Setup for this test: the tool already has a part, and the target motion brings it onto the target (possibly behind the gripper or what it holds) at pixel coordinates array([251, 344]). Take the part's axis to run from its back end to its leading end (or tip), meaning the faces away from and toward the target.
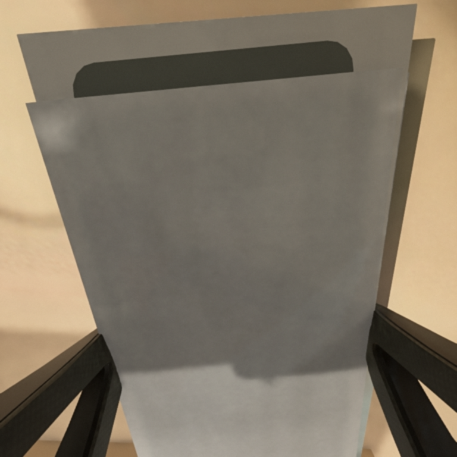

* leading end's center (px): (241, 347)
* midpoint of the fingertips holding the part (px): (237, 330)
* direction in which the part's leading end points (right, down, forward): [-0.03, -0.37, 0.93]
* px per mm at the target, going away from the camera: 2.2
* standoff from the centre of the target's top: 5.1 mm
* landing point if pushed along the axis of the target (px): (240, 336)
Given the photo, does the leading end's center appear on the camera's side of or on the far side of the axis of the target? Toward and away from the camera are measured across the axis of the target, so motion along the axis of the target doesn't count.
camera's side
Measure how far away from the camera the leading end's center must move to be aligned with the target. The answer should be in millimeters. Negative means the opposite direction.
4.3
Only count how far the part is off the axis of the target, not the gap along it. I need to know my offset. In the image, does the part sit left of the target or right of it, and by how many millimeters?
Left of it, 3.4 mm
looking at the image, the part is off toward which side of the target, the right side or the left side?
the left side
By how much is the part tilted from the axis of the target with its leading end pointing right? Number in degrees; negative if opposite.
0
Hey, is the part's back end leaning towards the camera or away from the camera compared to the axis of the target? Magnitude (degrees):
towards, 1°
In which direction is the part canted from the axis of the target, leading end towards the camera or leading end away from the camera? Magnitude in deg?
away, 1°
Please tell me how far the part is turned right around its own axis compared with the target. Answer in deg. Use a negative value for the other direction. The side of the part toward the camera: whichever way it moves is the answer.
0
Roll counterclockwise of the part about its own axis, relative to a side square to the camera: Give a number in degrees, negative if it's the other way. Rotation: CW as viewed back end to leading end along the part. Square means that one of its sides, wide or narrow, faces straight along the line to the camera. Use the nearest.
-1
